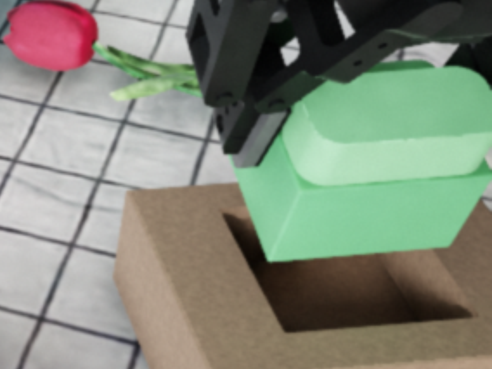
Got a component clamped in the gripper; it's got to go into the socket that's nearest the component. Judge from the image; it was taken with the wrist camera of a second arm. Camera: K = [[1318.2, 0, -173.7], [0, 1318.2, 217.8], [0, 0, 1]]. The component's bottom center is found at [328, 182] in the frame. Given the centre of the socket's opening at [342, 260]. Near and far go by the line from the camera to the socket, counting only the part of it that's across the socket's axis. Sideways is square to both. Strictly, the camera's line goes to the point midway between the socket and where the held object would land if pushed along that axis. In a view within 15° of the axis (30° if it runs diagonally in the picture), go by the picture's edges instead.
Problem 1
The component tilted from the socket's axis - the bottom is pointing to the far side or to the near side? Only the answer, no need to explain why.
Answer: far side
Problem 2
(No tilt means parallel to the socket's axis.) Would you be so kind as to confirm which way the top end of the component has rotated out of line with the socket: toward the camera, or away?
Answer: Toward
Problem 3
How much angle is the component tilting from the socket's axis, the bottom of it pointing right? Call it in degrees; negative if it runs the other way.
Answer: -7
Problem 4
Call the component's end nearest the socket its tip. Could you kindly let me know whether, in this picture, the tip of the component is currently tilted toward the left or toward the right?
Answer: The tip is tilted toward the left.
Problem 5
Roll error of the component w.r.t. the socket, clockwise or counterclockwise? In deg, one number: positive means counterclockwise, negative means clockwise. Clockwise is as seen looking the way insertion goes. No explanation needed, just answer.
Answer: 0
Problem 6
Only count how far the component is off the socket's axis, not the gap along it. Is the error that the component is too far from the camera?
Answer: Yes
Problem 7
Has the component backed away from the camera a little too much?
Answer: Yes
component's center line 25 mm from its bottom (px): [351, 134]
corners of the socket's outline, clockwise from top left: [218, 208], [393, 195], [480, 317], [284, 333]
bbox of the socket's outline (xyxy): [218, 195, 480, 333]
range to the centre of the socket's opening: 49.8 cm
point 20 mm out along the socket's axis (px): [355, 215]
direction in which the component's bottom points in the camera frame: [0.00, 0.61, 0.79]
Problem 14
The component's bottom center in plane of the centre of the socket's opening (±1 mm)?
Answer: no
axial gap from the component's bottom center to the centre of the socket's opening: 26 mm
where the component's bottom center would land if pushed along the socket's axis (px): [312, 240]
